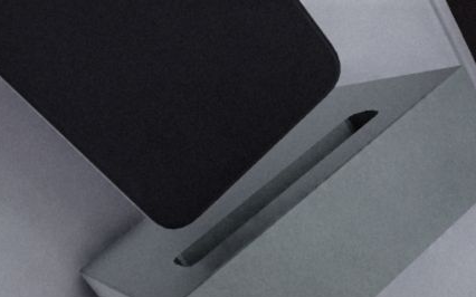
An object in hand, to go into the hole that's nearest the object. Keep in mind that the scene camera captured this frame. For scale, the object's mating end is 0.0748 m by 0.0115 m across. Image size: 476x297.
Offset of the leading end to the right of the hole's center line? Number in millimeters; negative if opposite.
0

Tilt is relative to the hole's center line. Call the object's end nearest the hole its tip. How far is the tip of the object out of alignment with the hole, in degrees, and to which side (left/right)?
9 degrees, right

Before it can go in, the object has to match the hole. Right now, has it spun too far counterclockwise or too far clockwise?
clockwise

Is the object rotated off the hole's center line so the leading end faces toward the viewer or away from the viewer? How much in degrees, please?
away, 9°

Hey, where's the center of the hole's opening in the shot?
(279, 183)

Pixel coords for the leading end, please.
(260, 154)

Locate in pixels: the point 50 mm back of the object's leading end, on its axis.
(145, 25)

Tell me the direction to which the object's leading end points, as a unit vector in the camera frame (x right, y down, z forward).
[0.60, 0.62, 0.51]

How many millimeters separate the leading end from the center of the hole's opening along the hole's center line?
11 mm

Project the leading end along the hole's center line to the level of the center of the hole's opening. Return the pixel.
(279, 183)

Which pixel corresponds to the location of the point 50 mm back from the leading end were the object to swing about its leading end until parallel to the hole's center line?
(165, 5)
